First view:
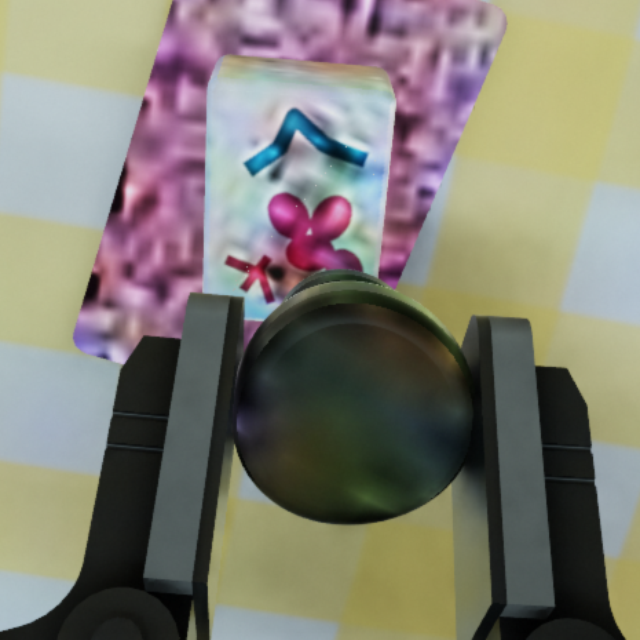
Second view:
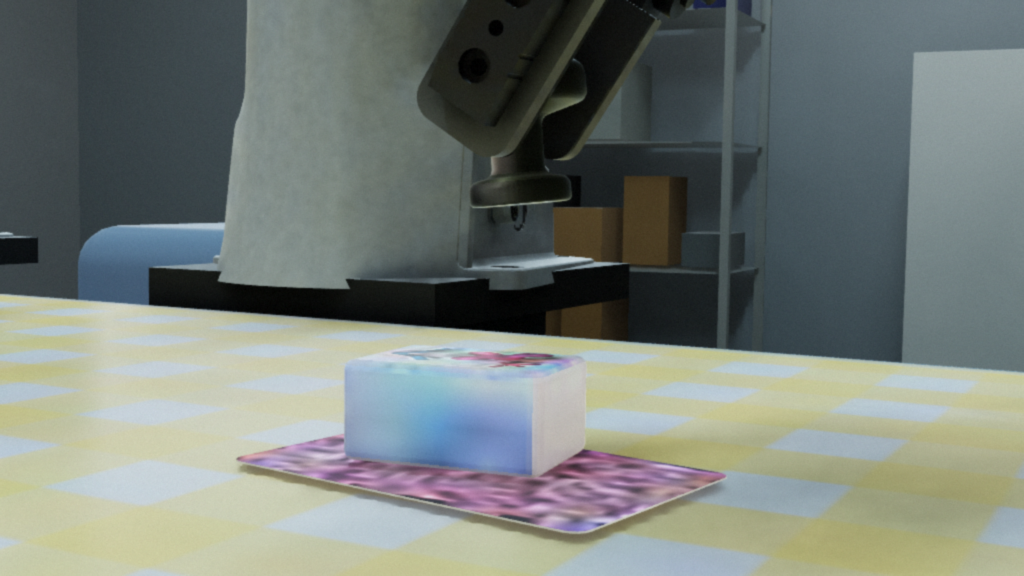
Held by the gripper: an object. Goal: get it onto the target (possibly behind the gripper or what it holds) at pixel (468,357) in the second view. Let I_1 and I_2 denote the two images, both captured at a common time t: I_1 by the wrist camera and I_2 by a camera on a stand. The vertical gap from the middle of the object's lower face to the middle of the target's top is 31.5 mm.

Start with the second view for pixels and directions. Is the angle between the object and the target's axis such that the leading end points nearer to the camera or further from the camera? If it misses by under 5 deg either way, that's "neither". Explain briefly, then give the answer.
If it were straight, the object would be seen about 89° from end-on
It's seen about 91° from end-on
Its back end leans 91 - 89 = 2° further from the camera, so its leading end points nearer to the camera
Final answer: neither

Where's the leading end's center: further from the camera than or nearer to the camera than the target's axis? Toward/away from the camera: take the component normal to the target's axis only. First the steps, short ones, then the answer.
The second view: leading end at [521, 204], target at [468, 357]
The first view: leading end at [344, 336], target at [295, 209]
Let g be the gap along the axis, d the offset away from the second view's camera, and s the offset to the right in the second view
s ≈ 10.5 mm
In the second view it looks 31.8 mm out along the axis: 0.99 g + 0.13 d = 31.8
In the first view it looks 7.8 mm across the axis (right is positive): 0.93 d + 0.36 s = 7.8
Solving: g = 31.6 mm, d = 4.3 mm
Final answer: further

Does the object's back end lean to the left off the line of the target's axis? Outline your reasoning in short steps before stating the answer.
Leading end at [521, 204]
10 mm back along its center line: [517, 155]
If it were straight, that would be at [521, 155]
The difference has a component of 4.7 px to the left
At about 4.83 px/mm, that's 4.7 / 4.83 = 1.0 mm
Its back end leans asin(1.0 / 10) = 6° that way, so its leading end points to the right
Final answer: yes
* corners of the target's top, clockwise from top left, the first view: [208, 77], [396, 89], [375, 329], [200, 320]
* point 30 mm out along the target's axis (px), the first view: [292, 277]
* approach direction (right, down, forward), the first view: [-0.01, -0.35, 0.94]
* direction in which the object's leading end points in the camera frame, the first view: [-0.01, -0.25, 0.97]
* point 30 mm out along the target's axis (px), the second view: [469, 211]
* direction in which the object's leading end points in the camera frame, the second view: [0.08, 1.00, 0.05]
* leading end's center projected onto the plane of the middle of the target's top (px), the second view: [518, 355]
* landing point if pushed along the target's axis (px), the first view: [339, 257]

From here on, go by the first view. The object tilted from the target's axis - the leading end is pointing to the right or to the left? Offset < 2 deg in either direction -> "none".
none
